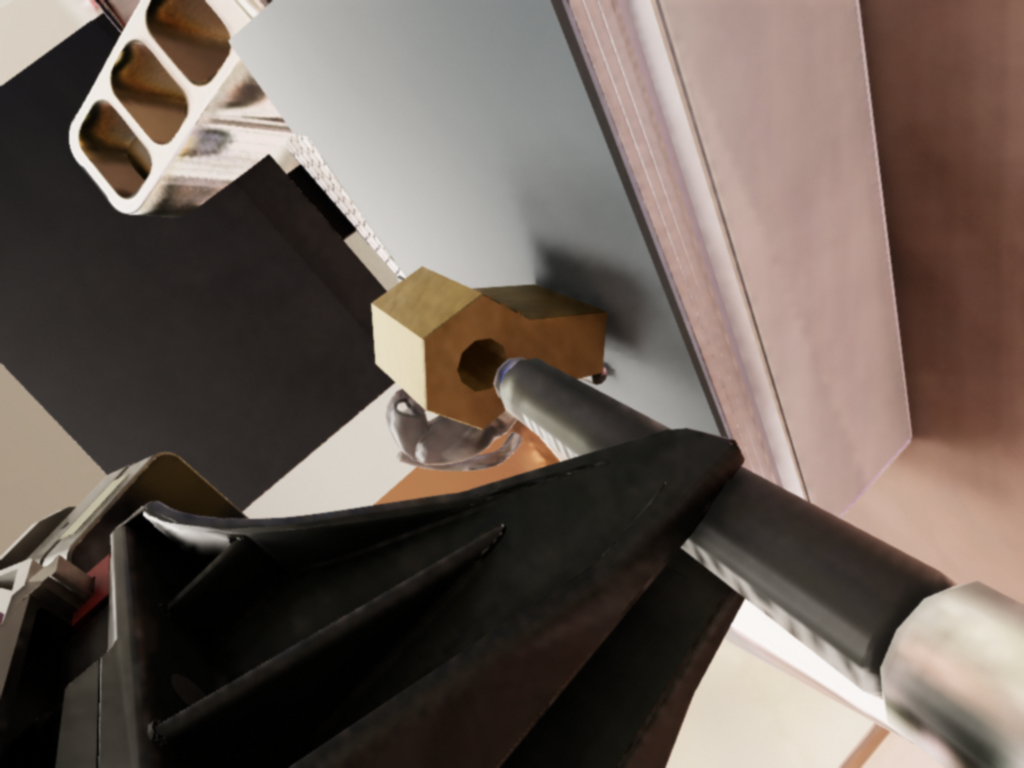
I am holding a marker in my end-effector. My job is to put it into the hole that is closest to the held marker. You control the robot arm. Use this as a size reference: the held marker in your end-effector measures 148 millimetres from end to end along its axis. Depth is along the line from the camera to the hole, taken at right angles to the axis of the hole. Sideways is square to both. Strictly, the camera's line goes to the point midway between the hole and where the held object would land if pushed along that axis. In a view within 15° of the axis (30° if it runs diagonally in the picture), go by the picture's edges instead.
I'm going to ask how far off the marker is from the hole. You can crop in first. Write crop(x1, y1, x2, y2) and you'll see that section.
crop(340, 230, 700, 590)
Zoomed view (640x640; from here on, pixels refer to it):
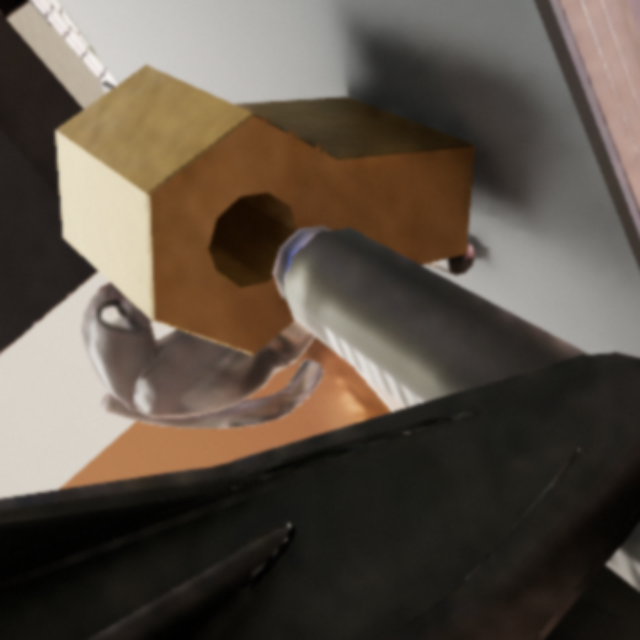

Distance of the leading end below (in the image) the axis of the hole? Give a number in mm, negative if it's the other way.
-1.5

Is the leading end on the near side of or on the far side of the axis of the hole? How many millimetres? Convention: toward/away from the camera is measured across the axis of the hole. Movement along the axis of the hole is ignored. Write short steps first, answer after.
Leading end at (309, 264), hole at (254, 240)
Gap along the axis ≈ 24.0 mm
Pushed straight in, it lands at (234, 216)
Its miss has a component of 29.4 px to the near side
Scale that way ≈ 5.08 px/mm
Offset = 29.4 / 5.08 = 5.8 mm
Answer: near side, 5.8 mm

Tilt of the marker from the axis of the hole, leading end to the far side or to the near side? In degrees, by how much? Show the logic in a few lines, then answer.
If it were straight, the marker would be seen about 37° from end-on
It's seen about 29° from end-on
Its tail end leans 37 - 29 = 8° to the near side, so its leading end points to the far side
Answer: far side, 8°

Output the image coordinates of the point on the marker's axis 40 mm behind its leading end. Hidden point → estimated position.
(452, 357)

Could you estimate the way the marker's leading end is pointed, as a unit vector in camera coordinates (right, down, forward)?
[-0.40, -0.27, 0.88]

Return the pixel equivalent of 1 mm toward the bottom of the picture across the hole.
6.0

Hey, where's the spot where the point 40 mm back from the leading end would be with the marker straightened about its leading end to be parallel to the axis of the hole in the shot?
(485, 377)

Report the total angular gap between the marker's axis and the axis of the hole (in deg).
9°
